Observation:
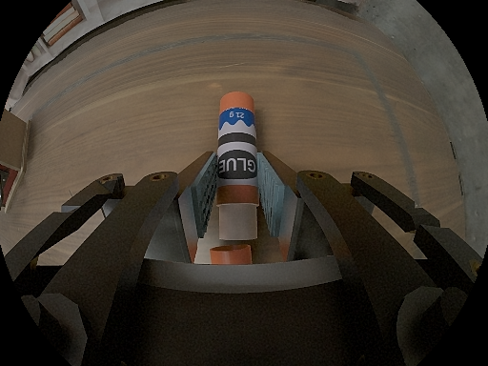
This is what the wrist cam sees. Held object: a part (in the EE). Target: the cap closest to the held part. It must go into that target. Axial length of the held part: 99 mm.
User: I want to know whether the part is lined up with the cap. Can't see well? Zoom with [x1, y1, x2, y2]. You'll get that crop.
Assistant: [150, 80, 340, 270]
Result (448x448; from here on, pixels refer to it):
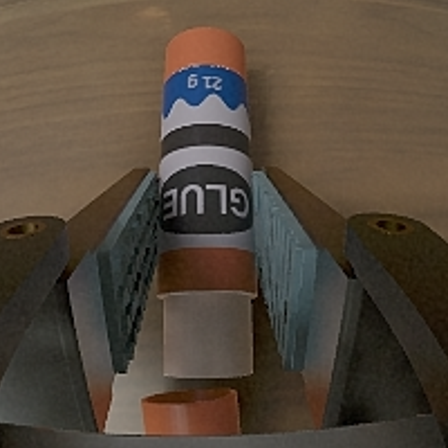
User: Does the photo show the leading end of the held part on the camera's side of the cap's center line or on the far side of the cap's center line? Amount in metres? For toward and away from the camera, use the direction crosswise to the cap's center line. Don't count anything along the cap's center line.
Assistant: Hard to tell from this view: somewhere between 0.016 m to the camera's side and 0.002 m to the far side. A closer look or another angle would help.
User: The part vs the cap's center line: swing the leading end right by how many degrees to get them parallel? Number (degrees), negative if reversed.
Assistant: +5
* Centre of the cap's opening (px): (188, 395)
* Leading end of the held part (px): (208, 374)
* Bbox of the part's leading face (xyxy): [164, 370, 252, 378]
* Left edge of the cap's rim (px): (145, 398)
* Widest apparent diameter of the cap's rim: 86 px
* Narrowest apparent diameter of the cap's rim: 12 px
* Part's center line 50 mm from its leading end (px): (206, 188)
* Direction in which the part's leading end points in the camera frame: [0.02, 0.97, -0.23]
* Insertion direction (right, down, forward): [0.10, 0.97, -0.22]
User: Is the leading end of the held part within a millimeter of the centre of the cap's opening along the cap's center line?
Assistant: No
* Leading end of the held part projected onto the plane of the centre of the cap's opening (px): (210, 396)
